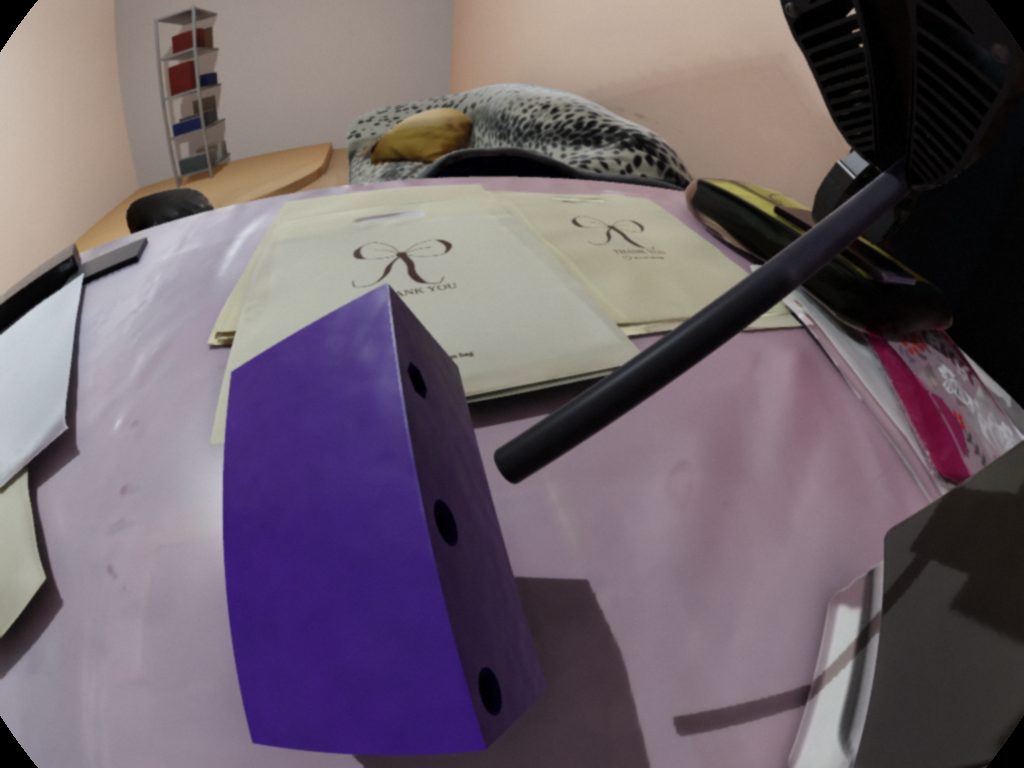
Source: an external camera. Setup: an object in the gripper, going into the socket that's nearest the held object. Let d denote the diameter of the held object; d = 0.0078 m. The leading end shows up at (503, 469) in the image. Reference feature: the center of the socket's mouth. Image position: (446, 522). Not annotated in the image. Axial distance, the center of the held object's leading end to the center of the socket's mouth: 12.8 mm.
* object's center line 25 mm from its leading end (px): (610, 398)
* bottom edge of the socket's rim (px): (454, 546)
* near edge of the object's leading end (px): (497, 470)
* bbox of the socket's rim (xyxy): [433, 499, 457, 546]
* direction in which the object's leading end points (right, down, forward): [-0.81, 0.56, 0.16]
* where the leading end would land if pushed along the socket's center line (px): (446, 489)
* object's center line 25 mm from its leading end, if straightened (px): (622, 422)
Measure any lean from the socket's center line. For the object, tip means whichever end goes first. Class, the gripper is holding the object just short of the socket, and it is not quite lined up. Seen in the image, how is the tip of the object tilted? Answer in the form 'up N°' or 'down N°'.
down 12°
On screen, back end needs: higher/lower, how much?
Lower, 12°
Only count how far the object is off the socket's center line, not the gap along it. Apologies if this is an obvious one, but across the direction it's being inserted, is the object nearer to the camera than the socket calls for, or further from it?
further
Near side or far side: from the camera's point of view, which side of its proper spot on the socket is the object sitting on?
Far side
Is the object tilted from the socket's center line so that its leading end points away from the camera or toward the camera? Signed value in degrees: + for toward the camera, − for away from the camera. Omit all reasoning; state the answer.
-5
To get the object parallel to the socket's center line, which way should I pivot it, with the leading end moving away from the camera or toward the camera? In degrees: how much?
5 degrees toward
